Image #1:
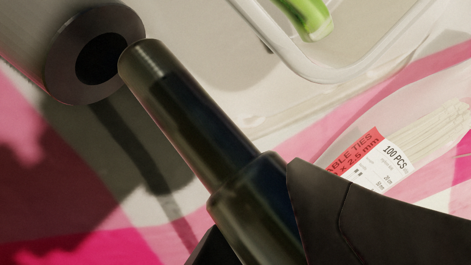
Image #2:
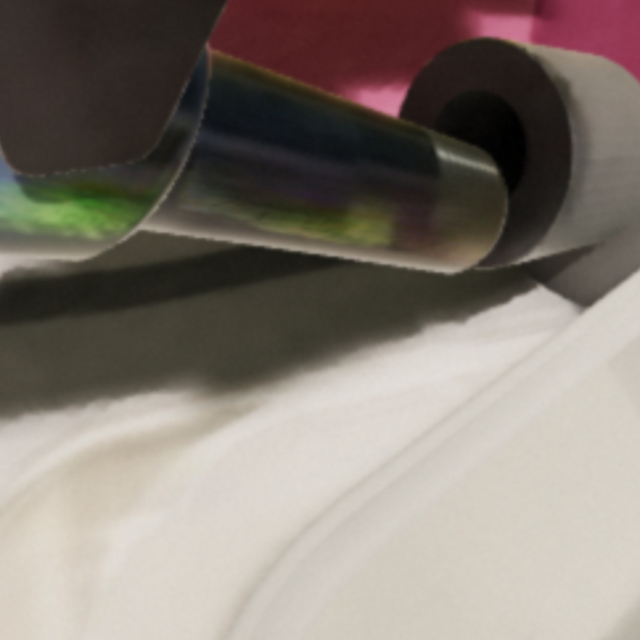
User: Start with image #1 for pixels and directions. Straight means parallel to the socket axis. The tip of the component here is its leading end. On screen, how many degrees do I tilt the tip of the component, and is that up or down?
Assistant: 11.8°, down
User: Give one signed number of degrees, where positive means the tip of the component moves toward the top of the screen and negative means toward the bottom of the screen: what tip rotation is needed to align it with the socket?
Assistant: -11.8
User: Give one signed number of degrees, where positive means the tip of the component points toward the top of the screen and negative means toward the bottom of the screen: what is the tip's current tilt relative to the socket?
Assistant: 11.8
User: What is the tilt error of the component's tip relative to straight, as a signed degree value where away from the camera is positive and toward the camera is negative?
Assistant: +8.3°
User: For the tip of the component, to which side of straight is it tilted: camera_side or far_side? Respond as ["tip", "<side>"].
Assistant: ["tip", "far_side"]
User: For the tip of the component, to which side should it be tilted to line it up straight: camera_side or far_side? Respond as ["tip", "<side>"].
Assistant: ["tip", "camera_side"]
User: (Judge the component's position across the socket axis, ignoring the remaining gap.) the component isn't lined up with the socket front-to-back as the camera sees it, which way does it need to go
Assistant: forward, toward the camera
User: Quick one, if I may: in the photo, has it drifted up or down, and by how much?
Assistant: Up, 9.0 mm
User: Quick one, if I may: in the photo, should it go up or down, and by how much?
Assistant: Down, 9.0 mm
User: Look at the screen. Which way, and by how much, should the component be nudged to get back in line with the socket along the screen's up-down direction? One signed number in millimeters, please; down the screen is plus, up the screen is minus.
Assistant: +9.0 mm
